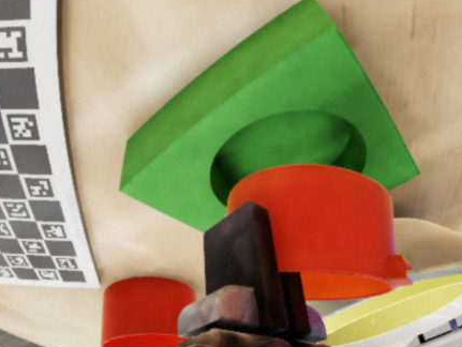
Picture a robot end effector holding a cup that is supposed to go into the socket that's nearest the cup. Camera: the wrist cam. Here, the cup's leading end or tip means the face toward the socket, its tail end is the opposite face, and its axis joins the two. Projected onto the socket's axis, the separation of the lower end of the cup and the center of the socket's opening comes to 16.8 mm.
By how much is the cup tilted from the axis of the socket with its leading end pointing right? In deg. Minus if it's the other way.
16

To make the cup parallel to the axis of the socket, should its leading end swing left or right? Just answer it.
left

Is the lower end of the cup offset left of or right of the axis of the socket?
right

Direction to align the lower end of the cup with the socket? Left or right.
left

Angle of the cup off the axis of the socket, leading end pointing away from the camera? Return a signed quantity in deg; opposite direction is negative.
-10

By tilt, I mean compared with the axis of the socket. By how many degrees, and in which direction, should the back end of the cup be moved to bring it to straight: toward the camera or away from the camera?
10°, toward the camera

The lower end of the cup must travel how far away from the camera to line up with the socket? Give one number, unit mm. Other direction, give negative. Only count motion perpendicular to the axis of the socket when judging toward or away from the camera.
1

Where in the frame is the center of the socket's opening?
(290, 173)

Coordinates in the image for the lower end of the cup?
(310, 201)

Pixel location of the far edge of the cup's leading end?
(320, 227)

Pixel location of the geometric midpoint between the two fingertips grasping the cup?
(245, 228)

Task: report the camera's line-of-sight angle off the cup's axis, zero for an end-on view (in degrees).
66 degrees

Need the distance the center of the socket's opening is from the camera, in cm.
14.0 cm

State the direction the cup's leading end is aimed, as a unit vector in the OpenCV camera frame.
[0.03, -0.93, 0.37]

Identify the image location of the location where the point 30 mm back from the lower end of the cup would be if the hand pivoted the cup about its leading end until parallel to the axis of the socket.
(331, 271)

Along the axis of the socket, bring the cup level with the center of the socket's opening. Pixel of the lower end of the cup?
(300, 169)
